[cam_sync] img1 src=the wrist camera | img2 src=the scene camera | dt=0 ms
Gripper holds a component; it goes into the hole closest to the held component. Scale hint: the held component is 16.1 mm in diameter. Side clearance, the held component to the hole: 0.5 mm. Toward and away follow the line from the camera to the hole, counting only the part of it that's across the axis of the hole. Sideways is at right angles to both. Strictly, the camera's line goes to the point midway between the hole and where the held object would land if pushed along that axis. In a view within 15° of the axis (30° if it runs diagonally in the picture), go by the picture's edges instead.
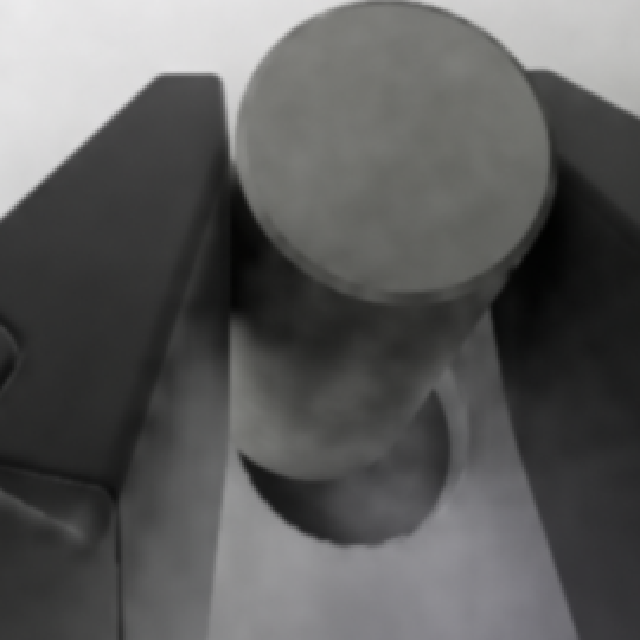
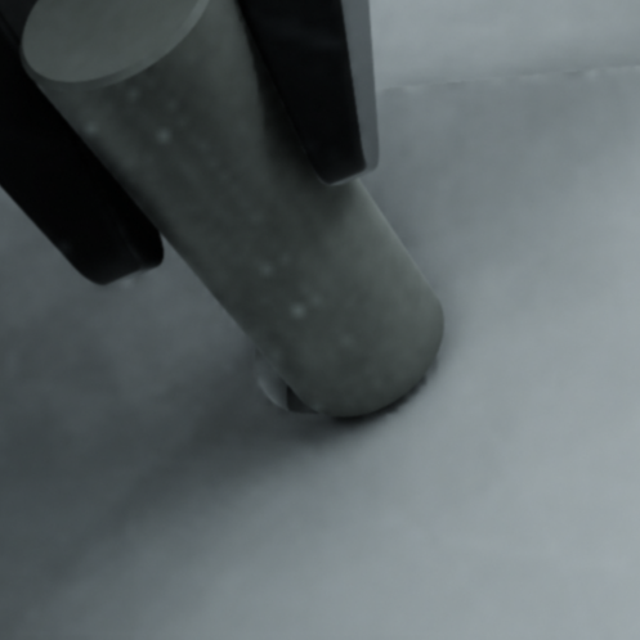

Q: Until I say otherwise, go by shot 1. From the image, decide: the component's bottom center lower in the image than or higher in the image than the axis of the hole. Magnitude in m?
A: Higher, 0.004 m

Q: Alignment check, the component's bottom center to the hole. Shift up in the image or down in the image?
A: Down

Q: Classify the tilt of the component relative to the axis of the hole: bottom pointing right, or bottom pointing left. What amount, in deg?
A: Right, 1°

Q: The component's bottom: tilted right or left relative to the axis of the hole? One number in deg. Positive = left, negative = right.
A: -1

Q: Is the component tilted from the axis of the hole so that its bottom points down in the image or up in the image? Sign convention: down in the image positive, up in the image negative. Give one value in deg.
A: 1
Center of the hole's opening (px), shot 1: [351, 422]
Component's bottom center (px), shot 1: [309, 369]
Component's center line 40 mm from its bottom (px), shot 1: [374, 202]
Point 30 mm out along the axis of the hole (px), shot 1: [416, 327]
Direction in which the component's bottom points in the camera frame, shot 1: [0.00, 0.46, 0.89]
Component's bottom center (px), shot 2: [367, 344]
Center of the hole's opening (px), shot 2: [335, 333]
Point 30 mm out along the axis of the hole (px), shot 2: [188, 149]
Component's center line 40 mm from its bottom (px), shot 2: [172, 83]
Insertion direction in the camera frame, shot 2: [0.30, 0.66, 0.69]
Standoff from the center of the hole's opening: 0.001 m
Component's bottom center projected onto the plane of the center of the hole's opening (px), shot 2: [370, 348]
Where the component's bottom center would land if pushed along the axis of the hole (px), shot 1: [308, 372]

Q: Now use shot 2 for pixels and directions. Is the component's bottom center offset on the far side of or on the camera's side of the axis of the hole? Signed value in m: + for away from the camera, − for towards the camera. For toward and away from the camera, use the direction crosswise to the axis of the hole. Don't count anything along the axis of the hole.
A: -0.004

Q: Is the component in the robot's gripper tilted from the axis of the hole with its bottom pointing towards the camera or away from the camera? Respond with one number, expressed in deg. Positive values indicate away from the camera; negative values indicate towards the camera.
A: 1
